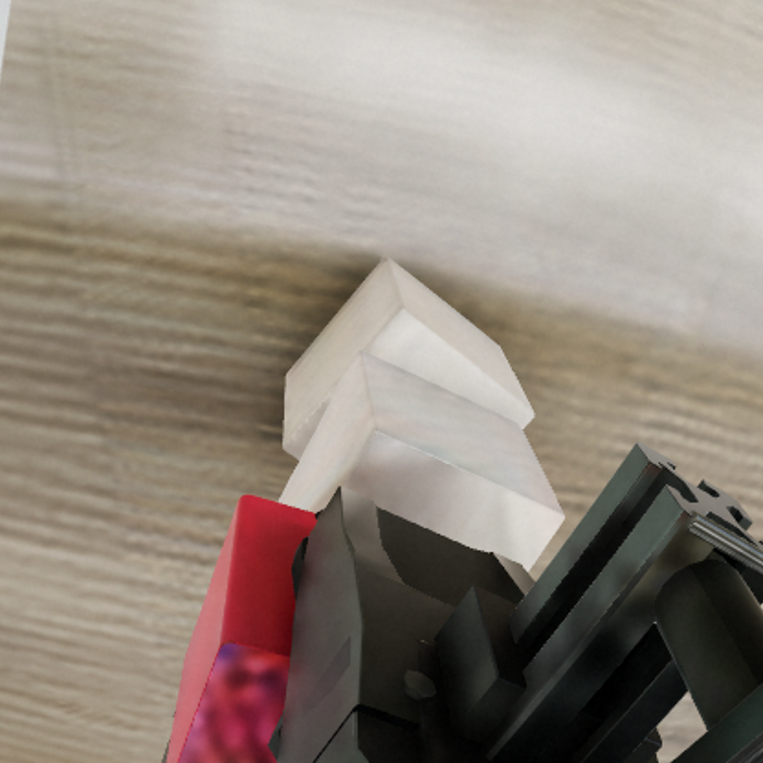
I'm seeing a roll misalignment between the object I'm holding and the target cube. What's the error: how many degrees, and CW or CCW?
7° CCW
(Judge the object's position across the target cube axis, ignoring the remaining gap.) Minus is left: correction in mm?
14.4 mm
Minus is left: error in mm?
-14.4 mm
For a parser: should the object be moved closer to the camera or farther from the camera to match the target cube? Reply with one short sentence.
It should be moved closer to the camera.
